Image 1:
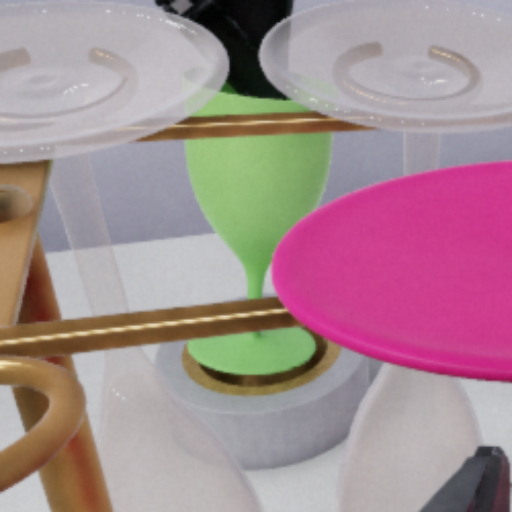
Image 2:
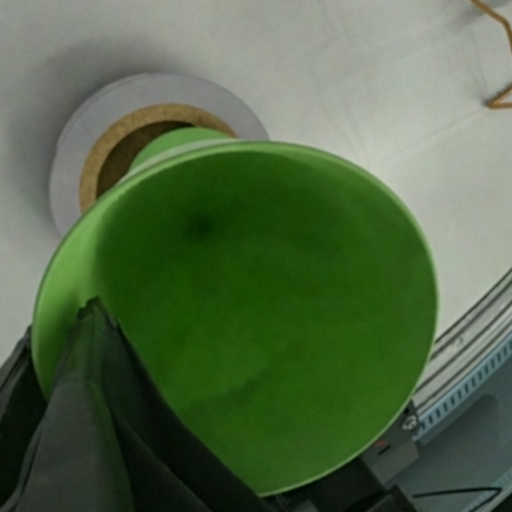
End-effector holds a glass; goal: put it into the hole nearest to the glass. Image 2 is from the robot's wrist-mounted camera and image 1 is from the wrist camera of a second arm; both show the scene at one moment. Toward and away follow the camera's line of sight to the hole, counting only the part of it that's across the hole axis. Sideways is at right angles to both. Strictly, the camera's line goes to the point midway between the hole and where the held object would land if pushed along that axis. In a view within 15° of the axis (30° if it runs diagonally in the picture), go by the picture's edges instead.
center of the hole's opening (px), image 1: (263, 347)
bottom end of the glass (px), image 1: (253, 346)
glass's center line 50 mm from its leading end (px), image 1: (255, 273)
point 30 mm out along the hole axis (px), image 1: (258, 308)
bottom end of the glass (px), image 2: (194, 199)
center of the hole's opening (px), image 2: (169, 193)
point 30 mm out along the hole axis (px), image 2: (182, 208)
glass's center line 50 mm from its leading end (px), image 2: (202, 220)
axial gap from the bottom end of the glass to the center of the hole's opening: 9 mm
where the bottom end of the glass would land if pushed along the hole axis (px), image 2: (190, 194)
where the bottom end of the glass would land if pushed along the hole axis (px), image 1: (254, 357)

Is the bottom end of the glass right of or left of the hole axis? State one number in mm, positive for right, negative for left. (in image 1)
-6

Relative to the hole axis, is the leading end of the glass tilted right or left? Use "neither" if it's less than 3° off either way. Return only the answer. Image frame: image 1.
left

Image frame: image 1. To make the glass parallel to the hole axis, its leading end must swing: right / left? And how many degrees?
right, 9.0°

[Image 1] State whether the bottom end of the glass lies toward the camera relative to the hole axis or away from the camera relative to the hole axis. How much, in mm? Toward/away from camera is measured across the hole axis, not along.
toward, 10 mm

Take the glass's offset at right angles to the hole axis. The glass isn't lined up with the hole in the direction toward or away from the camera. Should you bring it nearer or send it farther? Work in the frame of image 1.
Farther

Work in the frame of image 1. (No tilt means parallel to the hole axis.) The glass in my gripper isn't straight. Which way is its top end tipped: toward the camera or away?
Away from the camera.

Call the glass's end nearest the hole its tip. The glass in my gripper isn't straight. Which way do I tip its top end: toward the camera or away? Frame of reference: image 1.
Toward the camera.
